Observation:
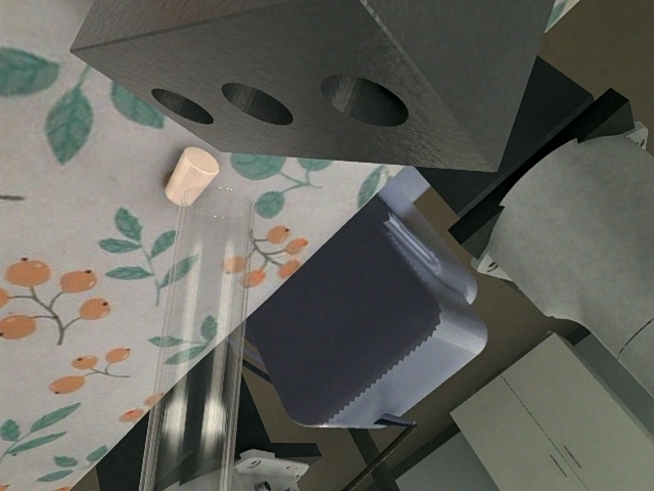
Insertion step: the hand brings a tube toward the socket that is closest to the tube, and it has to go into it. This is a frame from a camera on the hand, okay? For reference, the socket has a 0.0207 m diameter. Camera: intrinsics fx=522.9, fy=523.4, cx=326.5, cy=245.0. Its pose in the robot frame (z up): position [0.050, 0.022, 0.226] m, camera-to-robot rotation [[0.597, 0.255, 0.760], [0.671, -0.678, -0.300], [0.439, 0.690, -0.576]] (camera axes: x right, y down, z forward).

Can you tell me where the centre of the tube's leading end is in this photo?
[218, 201]
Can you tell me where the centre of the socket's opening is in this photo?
[257, 105]
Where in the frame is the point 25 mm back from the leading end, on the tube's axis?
[208, 292]
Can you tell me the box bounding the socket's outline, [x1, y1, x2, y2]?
[221, 82, 293, 125]
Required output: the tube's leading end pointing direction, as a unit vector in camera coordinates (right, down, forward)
[0.03, -0.93, 0.36]
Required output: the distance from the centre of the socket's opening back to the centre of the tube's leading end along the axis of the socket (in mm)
28
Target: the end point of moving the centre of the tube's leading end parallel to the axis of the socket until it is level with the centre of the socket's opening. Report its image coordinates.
[258, 109]
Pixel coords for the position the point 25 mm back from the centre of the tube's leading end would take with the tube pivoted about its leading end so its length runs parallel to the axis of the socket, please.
[181, 289]
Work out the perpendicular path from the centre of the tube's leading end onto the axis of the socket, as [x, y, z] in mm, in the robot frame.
[-2.3, 1.3, 1.4]
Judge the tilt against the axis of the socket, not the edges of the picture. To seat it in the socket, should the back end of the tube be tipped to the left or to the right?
left
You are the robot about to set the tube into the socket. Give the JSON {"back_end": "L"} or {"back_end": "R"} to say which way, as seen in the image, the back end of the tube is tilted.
{"back_end": "R"}
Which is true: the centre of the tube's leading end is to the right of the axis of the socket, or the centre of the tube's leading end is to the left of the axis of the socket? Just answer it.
Right
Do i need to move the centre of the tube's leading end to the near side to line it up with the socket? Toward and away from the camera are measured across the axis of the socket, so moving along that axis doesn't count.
Yes
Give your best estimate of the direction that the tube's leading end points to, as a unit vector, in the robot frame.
[0.05, 0.55, -0.84]
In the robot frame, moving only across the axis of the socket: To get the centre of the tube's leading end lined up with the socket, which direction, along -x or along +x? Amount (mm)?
2 mm -x
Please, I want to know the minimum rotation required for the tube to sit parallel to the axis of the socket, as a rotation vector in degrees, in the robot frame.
[22, -3, -1]
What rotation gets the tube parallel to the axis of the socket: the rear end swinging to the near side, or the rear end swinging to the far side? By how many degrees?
16.4° to the far side
